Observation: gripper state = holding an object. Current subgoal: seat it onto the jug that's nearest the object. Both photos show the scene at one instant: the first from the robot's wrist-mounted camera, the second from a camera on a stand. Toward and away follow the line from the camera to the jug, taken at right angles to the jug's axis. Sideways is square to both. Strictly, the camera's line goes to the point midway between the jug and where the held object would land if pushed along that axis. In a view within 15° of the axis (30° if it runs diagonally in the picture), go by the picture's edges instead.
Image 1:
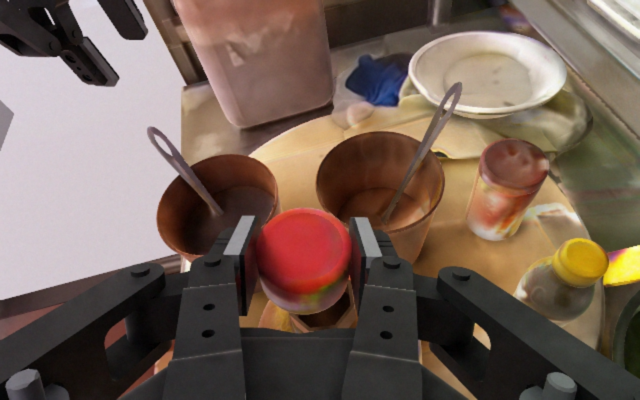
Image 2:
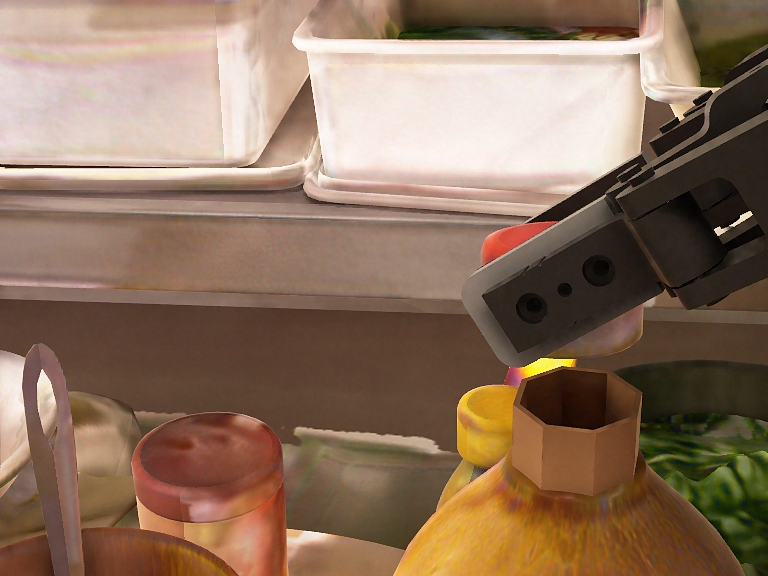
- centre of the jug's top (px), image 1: [320, 297]
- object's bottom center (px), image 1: [304, 272]
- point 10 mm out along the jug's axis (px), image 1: [316, 288]
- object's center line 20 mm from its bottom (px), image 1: [304, 247]
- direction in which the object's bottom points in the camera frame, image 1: [-0.03, 0.61, 0.79]
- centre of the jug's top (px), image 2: [578, 397]
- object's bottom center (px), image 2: [560, 333]
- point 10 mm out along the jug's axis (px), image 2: [579, 360]
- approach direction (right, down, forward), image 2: [0.03, 0.89, 0.46]
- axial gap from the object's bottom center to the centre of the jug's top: 18.3 mm
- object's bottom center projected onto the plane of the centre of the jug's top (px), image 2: [558, 403]
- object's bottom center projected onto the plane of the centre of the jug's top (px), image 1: [311, 289]

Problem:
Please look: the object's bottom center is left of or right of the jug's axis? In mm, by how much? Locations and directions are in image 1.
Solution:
left, 2.2 mm

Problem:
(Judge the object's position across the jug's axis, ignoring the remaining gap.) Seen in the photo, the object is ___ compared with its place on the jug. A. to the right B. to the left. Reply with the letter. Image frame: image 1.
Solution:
B

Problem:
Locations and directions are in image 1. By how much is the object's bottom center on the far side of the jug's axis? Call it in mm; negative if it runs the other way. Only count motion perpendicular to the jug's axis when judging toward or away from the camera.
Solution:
+4.9

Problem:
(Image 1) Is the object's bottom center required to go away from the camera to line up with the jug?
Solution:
no

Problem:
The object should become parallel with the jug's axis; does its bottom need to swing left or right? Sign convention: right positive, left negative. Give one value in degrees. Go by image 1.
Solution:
+10

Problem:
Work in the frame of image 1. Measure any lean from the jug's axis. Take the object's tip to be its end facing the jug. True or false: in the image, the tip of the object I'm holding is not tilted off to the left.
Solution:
False

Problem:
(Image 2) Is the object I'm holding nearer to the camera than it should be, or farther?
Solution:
It's nearer than it should be.
